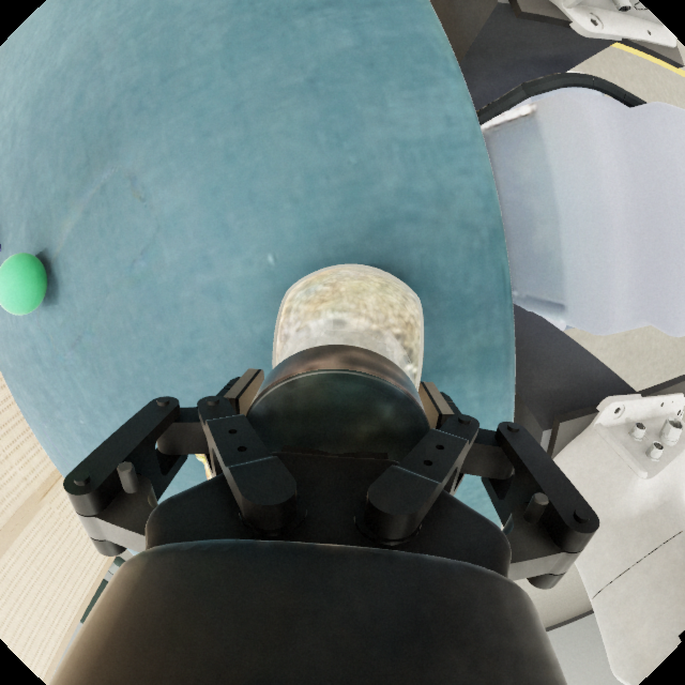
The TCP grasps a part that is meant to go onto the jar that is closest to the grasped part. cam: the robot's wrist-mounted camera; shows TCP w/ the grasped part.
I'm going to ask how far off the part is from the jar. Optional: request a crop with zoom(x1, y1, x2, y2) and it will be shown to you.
zoom(220, 280, 500, 560)
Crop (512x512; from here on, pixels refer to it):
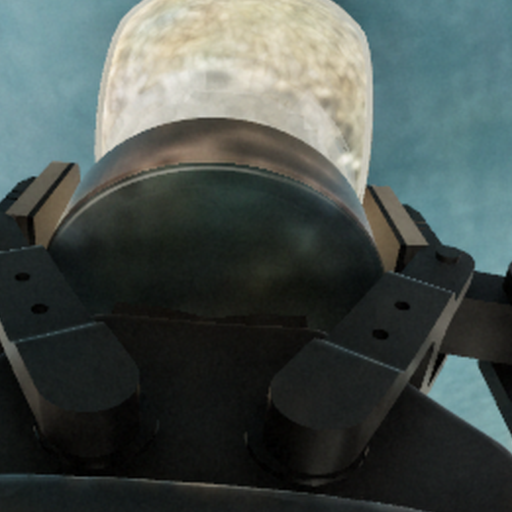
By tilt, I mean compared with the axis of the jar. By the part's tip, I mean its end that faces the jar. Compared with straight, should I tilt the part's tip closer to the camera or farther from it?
Closer to the camera.
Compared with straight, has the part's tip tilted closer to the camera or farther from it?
Farther from the camera.
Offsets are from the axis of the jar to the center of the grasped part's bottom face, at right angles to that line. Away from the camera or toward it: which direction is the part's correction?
Toward the camera.
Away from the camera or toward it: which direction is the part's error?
Away from the camera.
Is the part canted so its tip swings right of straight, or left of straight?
Left
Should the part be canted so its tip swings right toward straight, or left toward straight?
Right
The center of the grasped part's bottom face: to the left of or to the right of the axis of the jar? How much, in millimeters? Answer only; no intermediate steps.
0.3 mm right
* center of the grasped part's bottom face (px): (215,262)
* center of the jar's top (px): (217,241)
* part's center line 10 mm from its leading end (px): (213,290)
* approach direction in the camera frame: [0.09, -0.39, 0.92]
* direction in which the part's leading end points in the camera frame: [0.02, -0.33, 0.94]
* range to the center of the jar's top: 12.6 cm
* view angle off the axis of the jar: 36 degrees
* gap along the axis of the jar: 5.7 mm
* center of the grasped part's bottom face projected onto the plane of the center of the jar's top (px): (217,246)
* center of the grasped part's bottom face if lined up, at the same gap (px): (214,256)
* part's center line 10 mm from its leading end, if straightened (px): (210,292)
